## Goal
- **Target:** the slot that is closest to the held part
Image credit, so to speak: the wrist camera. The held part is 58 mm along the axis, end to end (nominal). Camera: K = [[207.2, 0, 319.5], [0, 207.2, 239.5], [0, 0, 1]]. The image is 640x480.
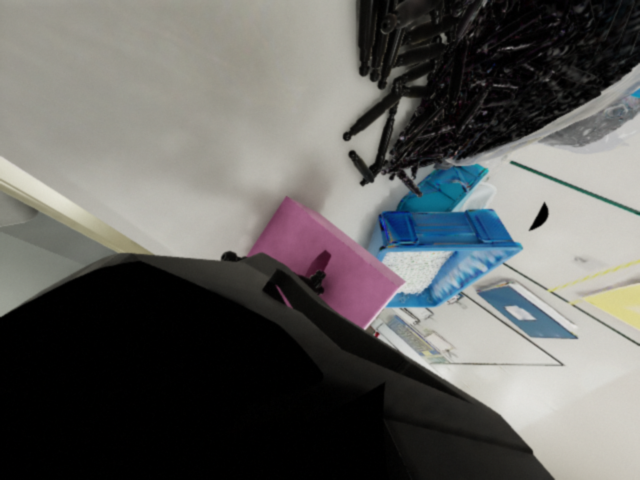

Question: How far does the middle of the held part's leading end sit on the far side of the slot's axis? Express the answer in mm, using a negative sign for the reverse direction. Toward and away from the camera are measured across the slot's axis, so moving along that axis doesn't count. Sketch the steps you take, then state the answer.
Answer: Leading end at (320, 290), slot at (317, 267)
Gap along the axis ≈ 2.1 mm
Pushed straight in, it lands at (322, 290)
Its miss has a component of 3.0 px towards the camera
Scale that way ≈ 1.55 px/mm
Offset = 3.0 / 1.55 = 1.9 mm
Answer: -1.9
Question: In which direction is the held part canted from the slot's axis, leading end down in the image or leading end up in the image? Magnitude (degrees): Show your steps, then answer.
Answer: Leading end at (320, 290)
50 mm back along its center line: (242, 263)
If it were straight, that would be at (257, 304)
The difference has a component of 42.0 px up in the image
At about 2.75 px/mm, that's 42.0 / 2.75 = 15.3 mm
Its back end leans asin(15.3 / 50) = 18° that way, so its leading end points down in the image
Answer: 18 degrees down
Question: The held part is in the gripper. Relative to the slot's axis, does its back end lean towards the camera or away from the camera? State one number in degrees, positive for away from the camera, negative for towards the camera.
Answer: 12
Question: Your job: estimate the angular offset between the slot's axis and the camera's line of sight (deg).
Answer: 27
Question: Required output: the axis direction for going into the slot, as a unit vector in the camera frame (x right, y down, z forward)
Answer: [0.44, 0.12, 0.89]
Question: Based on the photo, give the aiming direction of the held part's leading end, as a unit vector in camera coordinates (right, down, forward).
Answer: [0.62, 0.38, 0.68]
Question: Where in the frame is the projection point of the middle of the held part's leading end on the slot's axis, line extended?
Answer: (315, 267)
